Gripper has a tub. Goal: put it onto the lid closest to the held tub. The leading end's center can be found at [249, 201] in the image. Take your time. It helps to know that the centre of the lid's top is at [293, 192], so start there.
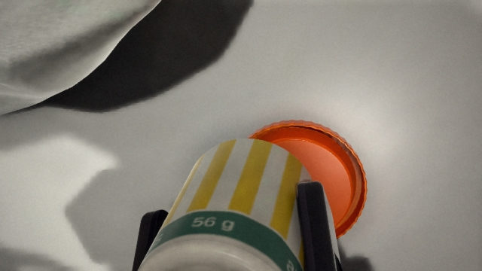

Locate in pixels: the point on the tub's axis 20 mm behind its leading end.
[239, 232]
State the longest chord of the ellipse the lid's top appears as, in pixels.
116
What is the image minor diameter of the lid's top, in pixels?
101
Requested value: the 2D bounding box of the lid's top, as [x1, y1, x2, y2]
[238, 138, 353, 241]
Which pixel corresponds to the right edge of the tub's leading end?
[316, 213]
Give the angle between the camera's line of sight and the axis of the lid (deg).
27
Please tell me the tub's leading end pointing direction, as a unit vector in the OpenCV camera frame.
[0.18, -0.30, 0.94]
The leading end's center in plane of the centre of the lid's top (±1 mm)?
no
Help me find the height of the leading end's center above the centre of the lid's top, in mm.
9
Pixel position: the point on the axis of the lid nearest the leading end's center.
[293, 204]
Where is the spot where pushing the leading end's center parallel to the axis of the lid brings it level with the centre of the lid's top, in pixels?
[253, 189]
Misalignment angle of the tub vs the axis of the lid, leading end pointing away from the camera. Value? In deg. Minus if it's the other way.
1
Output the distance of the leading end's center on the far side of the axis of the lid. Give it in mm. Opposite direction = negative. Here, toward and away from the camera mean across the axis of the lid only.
2
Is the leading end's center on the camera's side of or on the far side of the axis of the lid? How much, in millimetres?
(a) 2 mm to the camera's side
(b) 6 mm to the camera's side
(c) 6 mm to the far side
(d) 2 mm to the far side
d
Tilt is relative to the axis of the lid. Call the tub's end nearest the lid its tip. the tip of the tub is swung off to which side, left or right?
right
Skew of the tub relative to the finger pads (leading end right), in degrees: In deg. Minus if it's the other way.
-1
